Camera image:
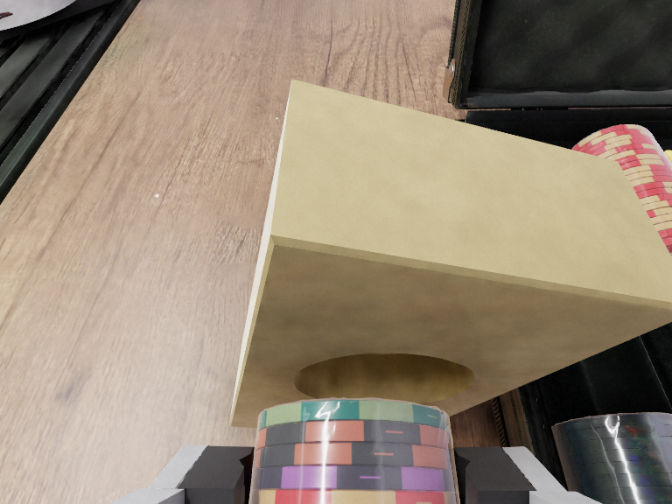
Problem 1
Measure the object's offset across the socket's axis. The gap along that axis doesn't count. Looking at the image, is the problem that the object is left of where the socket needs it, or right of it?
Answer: It's left of it.
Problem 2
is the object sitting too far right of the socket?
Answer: no
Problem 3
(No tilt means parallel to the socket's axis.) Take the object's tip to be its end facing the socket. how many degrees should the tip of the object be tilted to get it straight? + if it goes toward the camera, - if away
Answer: -2.4°
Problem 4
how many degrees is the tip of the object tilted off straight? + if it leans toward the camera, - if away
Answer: +2.4°
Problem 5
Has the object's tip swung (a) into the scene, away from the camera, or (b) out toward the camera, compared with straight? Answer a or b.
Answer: b
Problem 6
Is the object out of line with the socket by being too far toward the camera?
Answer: Yes
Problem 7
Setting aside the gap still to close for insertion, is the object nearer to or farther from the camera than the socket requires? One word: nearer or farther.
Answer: nearer
